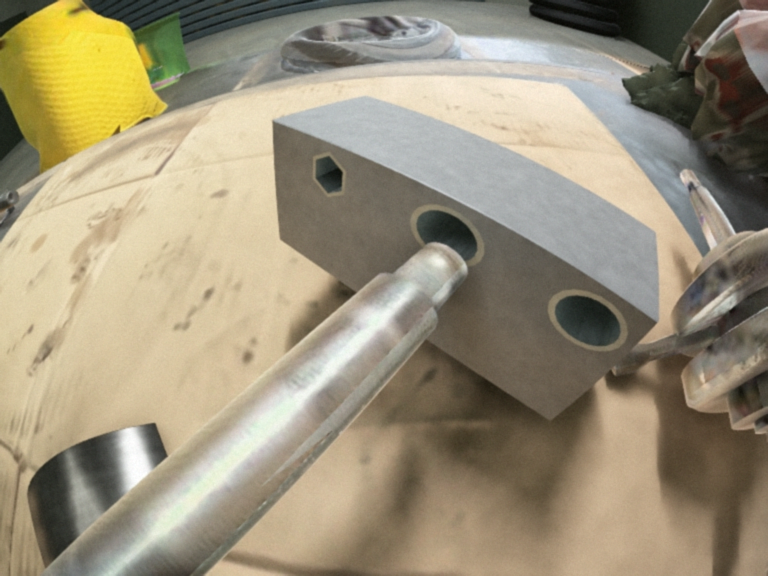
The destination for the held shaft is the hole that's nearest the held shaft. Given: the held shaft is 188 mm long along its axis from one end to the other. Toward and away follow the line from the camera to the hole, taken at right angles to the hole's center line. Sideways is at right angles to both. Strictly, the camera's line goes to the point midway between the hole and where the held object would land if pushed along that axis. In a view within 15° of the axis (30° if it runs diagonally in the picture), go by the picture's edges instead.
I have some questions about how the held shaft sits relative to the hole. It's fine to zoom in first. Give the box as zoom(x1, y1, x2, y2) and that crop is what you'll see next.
zoom(220, 100, 530, 410)
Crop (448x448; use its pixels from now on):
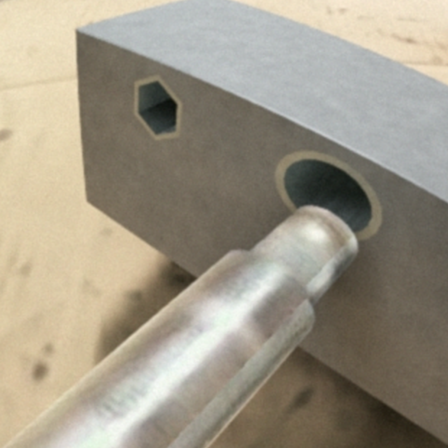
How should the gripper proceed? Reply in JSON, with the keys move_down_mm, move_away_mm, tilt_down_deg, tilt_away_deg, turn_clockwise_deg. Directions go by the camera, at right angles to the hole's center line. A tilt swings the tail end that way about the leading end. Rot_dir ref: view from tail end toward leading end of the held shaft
{"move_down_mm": -4.3, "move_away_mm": -0.4, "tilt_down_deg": 0, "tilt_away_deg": -2, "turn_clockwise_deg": 0}
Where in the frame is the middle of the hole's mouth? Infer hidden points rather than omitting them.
(326, 196)
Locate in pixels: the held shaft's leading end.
(326, 232)
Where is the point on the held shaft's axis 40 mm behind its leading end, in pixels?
(149, 406)
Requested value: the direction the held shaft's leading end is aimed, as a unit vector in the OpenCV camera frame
[0.61, -0.55, 0.57]
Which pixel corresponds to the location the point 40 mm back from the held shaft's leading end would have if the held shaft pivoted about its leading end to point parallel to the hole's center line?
(150, 402)
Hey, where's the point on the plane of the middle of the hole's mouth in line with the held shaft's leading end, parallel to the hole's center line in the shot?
(342, 216)
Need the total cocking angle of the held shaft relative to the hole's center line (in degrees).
2°
